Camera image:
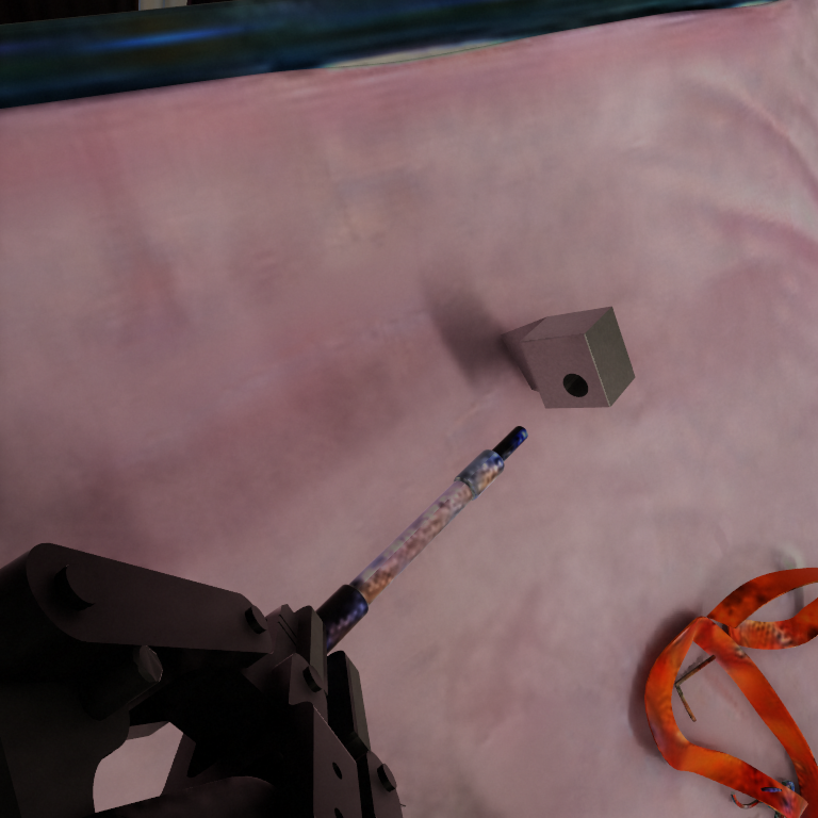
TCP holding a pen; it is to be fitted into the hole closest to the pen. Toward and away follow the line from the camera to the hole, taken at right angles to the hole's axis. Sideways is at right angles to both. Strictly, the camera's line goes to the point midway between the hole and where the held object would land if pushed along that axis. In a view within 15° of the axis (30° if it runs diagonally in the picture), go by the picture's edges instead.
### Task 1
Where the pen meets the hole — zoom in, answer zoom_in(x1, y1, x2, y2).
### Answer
zoom_in(470, 350, 610, 490)
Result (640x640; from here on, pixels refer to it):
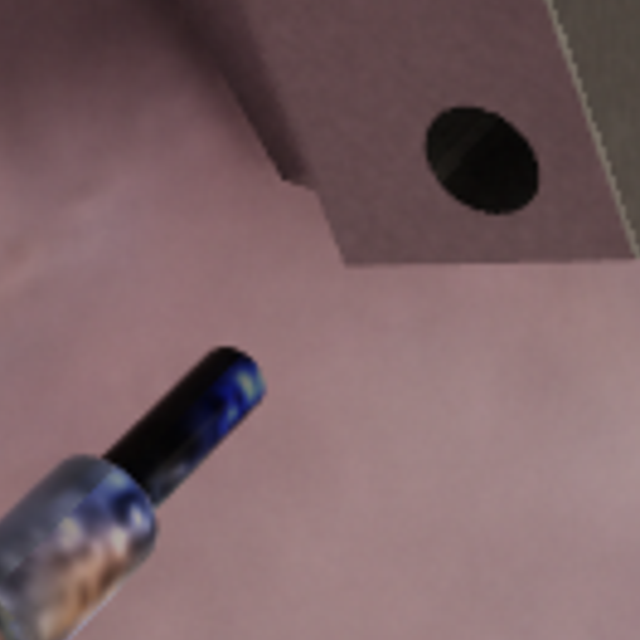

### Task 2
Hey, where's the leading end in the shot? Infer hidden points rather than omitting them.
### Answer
x=239, y=371

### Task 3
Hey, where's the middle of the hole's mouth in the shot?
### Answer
x=481, y=160

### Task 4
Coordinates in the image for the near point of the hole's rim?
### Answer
x=514, y=125

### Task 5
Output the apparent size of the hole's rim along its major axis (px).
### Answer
128 px

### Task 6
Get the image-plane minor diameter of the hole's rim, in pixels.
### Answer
94 px

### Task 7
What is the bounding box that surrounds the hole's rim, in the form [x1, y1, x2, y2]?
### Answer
[424, 105, 539, 214]

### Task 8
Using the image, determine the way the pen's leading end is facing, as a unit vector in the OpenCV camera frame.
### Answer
[0.64, -0.51, 0.57]

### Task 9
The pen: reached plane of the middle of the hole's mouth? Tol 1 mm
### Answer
no

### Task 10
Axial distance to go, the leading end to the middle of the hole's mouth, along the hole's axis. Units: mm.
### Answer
34.3 mm

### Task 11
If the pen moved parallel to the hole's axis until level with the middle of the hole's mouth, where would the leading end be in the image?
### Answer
x=440, y=158

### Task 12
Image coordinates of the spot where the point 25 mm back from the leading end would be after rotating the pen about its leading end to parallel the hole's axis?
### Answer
x=70, y=551

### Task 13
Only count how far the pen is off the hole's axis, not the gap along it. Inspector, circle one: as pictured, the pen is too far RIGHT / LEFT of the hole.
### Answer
Left

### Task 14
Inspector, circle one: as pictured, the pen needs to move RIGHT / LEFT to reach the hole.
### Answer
Right

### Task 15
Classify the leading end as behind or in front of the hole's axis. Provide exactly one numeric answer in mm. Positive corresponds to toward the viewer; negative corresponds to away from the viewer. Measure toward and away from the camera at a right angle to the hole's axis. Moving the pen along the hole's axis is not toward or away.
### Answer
-3.0

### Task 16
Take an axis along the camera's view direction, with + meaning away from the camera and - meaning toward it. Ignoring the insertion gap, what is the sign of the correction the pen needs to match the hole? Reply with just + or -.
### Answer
-

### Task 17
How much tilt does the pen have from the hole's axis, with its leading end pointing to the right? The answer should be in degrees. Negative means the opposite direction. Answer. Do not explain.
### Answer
1

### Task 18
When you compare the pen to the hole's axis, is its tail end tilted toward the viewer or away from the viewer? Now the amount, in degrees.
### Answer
toward, 1 degree
